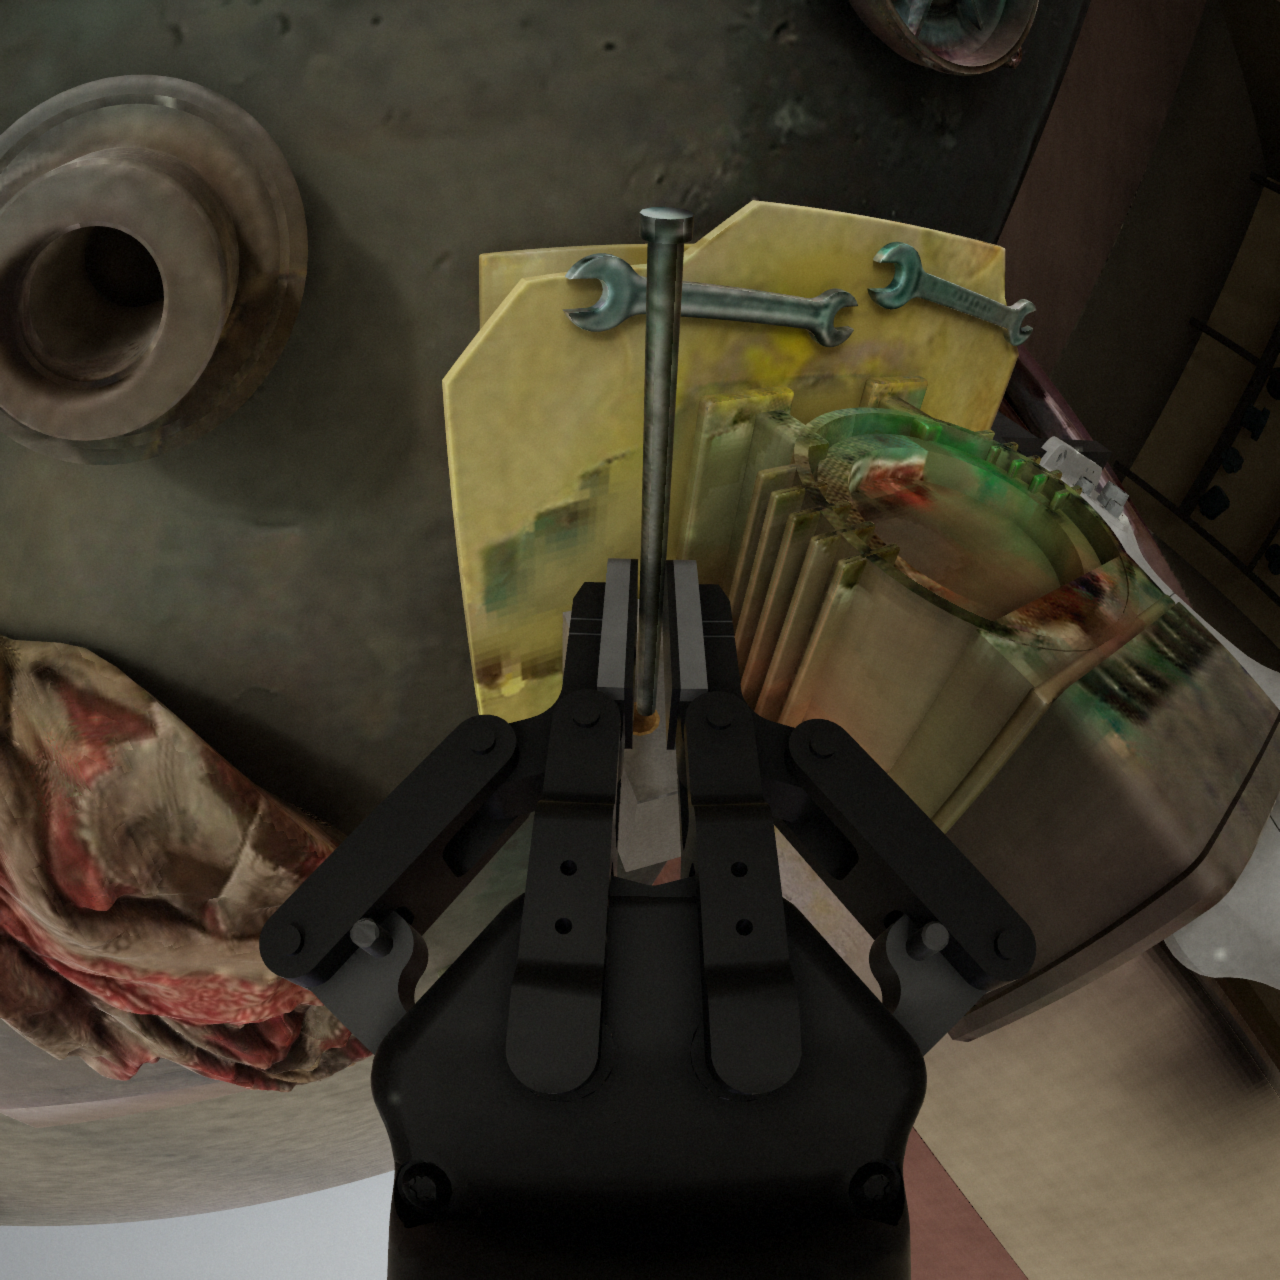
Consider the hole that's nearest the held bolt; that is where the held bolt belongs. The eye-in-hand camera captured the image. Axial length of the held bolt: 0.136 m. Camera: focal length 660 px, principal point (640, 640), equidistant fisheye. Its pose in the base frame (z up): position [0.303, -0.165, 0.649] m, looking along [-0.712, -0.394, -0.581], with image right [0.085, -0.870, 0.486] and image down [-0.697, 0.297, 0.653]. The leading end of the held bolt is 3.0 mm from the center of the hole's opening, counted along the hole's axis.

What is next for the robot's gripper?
Tilt the held bolt's tail end 3.2° right and 6.0° away from the camera, pivoting on its leading end. Move the held bolt 1.7 mm left and 1.9 mm towards the camera. Then push it straight in.
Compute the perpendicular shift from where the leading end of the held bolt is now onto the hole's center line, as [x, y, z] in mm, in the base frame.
[0.0, 2.5, 0.5]
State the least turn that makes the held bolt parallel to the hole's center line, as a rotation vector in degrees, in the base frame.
[0, 3, -6]
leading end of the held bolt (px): (646, 708)
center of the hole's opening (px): (638, 718)
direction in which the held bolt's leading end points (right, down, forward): [-0.02, 0.63, 0.78]
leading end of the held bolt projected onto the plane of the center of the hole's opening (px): (645, 714)
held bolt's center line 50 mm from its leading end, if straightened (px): (665, 577)
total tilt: 6.8°
